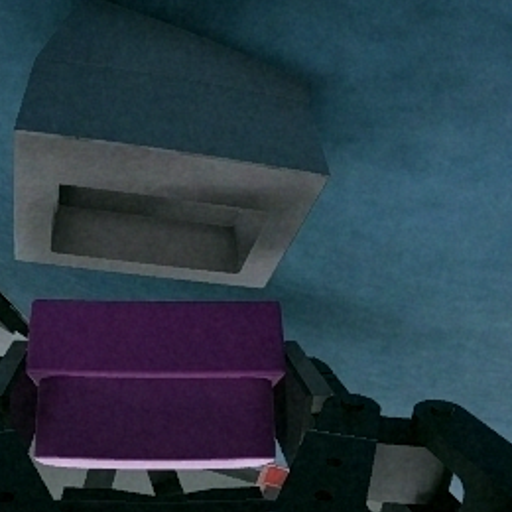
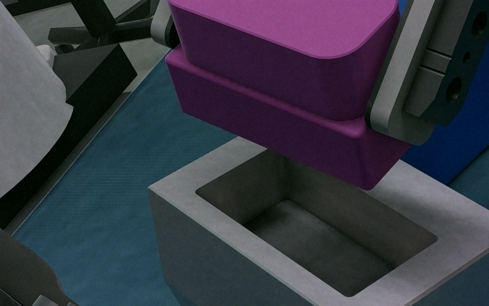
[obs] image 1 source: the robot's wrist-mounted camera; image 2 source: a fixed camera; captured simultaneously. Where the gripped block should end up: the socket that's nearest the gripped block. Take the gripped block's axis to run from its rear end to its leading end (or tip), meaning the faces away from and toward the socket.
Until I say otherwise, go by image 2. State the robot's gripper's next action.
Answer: Tilt the gripped block's rear end 7 deg right and 8 deg farther from the camera, pivoting on its leading end. Roll it 10 deg clockwise, as seen from its rear end. Move the gripped block 1.2 mm left and 1.2 mm closer to the camera. Then push it straight in.
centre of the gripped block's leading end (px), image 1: [155, 321]
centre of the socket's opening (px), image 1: [155, 233]
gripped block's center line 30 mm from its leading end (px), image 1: [155, 431]
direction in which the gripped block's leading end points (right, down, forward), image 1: [0.01, -0.88, 0.48]
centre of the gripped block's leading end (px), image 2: [307, 111]
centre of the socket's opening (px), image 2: [312, 214]
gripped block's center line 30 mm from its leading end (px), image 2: [284, 22]
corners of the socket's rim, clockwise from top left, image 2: [192, 191], [280, 141], [440, 238], [348, 299]
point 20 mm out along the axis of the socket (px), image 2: [306, 154]
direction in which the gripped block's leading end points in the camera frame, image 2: [0.21, 0.70, 0.68]
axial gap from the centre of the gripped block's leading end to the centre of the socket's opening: 32.4 mm
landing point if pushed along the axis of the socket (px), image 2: [316, 211]
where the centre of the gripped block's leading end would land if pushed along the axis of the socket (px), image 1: [156, 229]
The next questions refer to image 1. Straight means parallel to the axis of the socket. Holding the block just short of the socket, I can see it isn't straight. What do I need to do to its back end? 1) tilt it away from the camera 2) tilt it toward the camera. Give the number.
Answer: 2
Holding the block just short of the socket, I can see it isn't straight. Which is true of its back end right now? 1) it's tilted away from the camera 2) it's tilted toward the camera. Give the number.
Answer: 1
